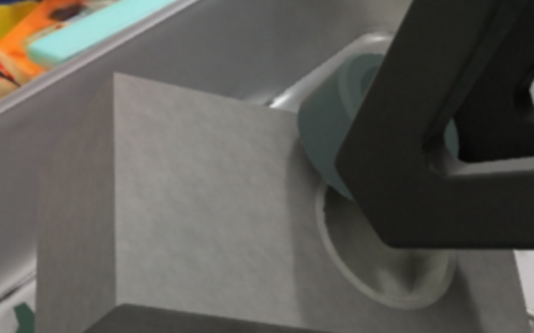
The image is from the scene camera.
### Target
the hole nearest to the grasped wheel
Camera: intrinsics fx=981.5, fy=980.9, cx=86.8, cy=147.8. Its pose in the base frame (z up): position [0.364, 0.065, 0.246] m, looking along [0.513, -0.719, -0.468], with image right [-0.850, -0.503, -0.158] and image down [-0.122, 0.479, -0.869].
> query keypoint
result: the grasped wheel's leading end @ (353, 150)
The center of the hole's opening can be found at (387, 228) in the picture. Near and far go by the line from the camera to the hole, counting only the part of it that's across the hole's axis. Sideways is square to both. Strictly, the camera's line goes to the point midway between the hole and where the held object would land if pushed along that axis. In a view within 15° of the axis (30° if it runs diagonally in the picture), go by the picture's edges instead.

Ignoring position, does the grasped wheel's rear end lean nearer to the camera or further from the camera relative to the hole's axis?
further
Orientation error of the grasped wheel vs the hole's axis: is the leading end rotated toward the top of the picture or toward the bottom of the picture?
down
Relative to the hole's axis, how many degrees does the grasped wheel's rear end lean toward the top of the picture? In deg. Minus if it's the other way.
+3
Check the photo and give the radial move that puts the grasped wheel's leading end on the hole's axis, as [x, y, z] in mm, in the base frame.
[-7.8, 4.1, -8.6]
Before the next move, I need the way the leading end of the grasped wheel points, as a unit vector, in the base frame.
[0.68, -0.03, -0.73]
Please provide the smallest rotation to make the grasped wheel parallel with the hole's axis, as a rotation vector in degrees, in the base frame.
[-6, -1, -6]
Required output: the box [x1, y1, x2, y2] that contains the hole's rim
[323, 162, 448, 300]
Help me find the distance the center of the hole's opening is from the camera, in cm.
15.2 cm
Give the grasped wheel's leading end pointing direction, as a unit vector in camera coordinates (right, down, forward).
[-0.45, 0.54, 0.72]
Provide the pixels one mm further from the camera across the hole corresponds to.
4.9
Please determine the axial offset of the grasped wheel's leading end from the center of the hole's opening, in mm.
3
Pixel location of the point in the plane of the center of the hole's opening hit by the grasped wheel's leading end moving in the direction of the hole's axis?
(342, 158)
